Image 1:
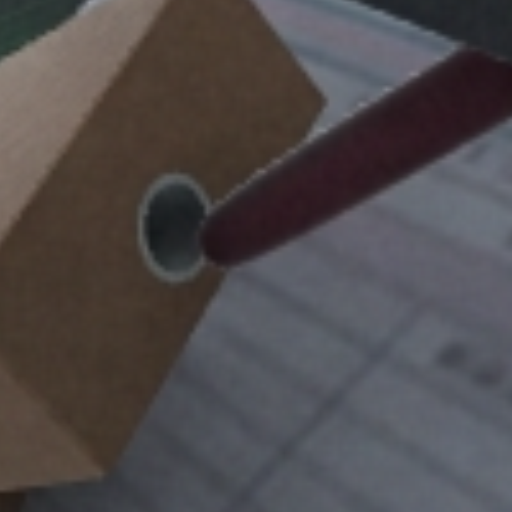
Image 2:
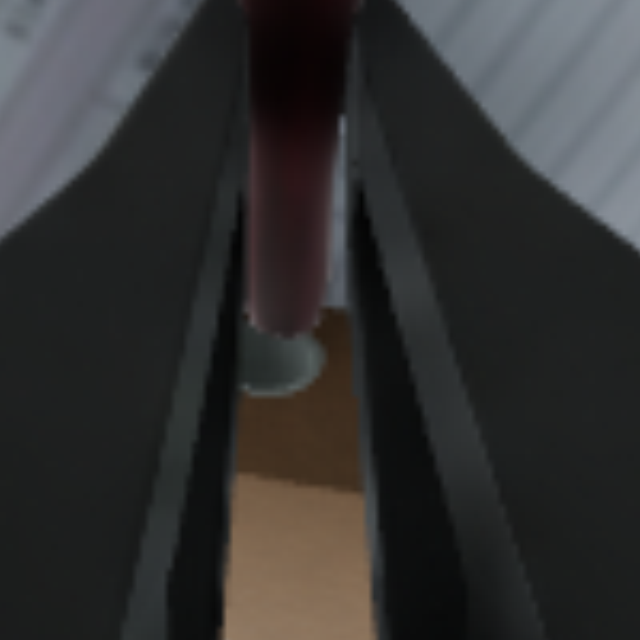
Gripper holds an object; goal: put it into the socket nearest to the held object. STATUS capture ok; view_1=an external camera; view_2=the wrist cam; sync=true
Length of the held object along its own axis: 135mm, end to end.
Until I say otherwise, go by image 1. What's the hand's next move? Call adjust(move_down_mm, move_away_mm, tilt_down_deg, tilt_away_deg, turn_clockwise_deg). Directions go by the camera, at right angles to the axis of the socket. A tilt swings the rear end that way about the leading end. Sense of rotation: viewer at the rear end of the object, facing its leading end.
adjust(-2.9, 0.0, 9, 8, 0)

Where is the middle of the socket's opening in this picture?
(176, 227)

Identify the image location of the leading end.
(214, 244)

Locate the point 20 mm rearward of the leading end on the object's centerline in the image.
(343, 167)

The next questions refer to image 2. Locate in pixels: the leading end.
(283, 321)

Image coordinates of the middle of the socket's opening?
(265, 357)

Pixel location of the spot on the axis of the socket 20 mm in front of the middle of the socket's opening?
(267, 253)

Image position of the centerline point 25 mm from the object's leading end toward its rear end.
(288, 226)

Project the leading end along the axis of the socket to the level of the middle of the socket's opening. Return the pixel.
(283, 341)

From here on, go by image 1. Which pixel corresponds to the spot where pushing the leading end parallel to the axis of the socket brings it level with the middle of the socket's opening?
(184, 253)

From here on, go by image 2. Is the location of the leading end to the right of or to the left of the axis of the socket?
right
